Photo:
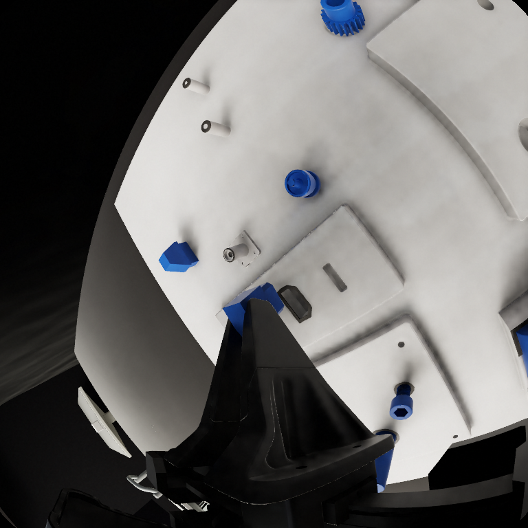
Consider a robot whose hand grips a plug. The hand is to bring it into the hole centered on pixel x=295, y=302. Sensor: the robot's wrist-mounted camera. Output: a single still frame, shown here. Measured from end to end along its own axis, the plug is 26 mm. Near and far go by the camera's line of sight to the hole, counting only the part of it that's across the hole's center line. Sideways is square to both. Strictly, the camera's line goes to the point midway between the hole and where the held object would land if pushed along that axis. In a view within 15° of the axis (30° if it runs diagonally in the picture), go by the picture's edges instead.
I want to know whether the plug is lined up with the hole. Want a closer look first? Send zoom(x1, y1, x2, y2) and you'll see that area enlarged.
zoom(250, 220, 370, 340)
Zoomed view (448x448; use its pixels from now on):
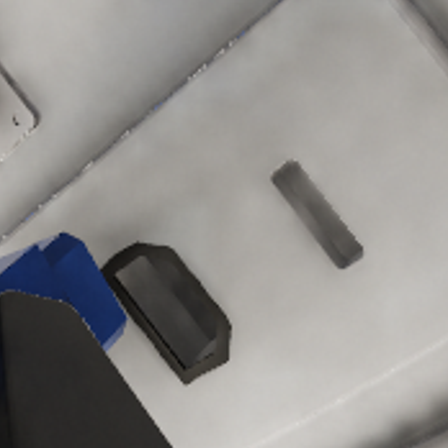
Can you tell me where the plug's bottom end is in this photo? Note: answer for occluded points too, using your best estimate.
(83, 287)
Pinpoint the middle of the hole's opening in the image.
(169, 308)
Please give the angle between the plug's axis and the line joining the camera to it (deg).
44°
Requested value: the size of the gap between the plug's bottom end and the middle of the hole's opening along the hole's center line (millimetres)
15.0 mm
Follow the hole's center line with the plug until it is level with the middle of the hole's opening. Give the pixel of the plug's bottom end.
(130, 250)
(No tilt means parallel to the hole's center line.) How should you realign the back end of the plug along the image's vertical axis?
Tilt it up
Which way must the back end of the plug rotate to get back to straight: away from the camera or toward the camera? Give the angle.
Toward the camera, 8°
